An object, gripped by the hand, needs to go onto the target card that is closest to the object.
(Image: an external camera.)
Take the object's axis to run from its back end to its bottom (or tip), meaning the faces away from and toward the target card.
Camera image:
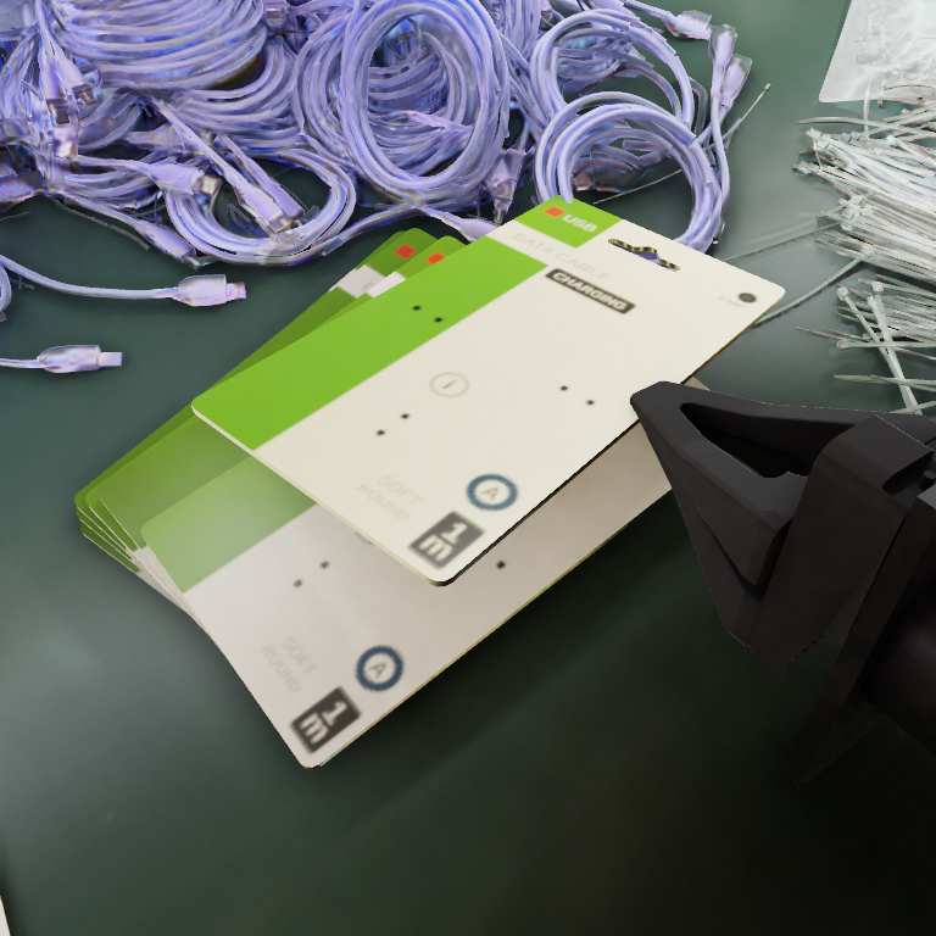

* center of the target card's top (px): (452, 474)
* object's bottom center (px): (515, 345)
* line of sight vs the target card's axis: 33°

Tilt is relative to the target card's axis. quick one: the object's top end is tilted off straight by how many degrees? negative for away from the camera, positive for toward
-14°

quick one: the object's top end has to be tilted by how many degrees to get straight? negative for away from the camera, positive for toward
+14°

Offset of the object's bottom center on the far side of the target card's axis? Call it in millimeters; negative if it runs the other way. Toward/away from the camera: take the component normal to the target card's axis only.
29.2

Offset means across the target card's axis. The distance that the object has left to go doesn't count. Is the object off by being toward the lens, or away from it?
Away from the lens, 29.2 mm.

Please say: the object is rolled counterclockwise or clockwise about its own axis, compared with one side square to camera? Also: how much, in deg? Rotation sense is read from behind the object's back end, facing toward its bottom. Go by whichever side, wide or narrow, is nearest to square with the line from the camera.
36° clockwise

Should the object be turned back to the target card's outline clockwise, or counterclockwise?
clockwise

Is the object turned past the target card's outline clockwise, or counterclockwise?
counterclockwise

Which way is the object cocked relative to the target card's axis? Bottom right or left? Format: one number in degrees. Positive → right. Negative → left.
-3

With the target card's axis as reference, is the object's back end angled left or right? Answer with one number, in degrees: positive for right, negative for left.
3
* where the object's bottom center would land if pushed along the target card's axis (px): (514, 402)

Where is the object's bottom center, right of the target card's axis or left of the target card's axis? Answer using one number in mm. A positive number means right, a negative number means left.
21.3
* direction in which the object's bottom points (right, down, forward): [-0.04, 0.73, 0.68]
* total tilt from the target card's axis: 14°
